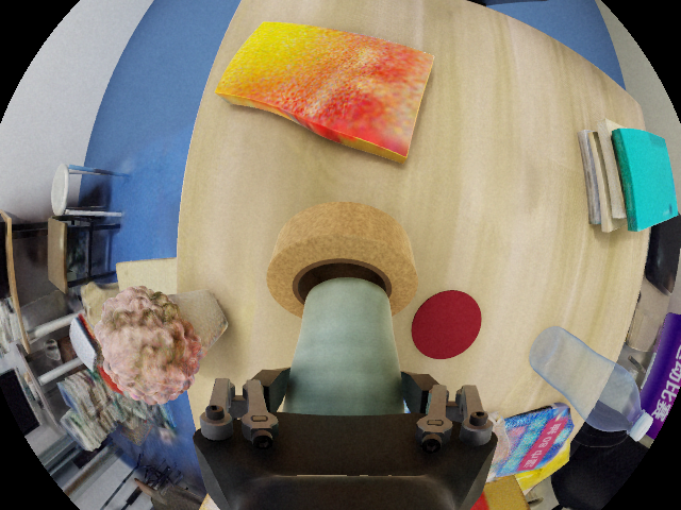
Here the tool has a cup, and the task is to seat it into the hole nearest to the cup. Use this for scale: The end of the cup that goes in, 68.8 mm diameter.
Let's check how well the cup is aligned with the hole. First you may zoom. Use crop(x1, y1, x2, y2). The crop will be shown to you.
crop(200, 200, 430, 430)
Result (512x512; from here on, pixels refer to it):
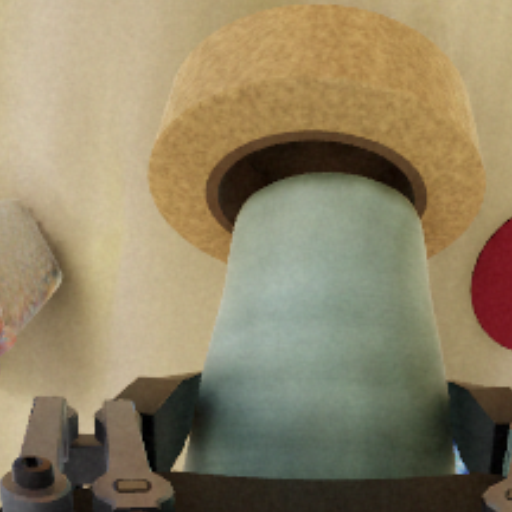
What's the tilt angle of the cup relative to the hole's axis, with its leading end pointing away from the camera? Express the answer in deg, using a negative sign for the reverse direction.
-0.6
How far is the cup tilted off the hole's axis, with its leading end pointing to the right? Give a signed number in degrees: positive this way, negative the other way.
-0.1
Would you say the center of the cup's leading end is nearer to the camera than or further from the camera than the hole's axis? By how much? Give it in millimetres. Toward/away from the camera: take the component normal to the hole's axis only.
further, 7.0 mm
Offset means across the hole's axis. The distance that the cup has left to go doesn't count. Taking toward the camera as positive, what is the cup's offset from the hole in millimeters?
-7.0 mm
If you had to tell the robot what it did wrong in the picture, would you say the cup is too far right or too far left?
I'd say it's too far right.
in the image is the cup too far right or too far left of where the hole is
too far right
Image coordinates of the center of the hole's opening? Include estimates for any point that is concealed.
(315, 205)
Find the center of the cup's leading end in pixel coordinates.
(328, 222)
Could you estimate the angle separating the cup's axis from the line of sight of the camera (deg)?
56.9°
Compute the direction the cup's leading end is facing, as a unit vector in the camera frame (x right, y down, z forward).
[0.04, -0.73, 0.69]
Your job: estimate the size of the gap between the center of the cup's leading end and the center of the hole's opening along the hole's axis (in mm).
2.5 mm
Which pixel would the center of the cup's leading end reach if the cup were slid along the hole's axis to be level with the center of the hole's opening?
(328, 216)
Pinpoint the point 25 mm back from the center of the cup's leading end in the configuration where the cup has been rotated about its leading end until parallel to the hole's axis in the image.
(326, 282)
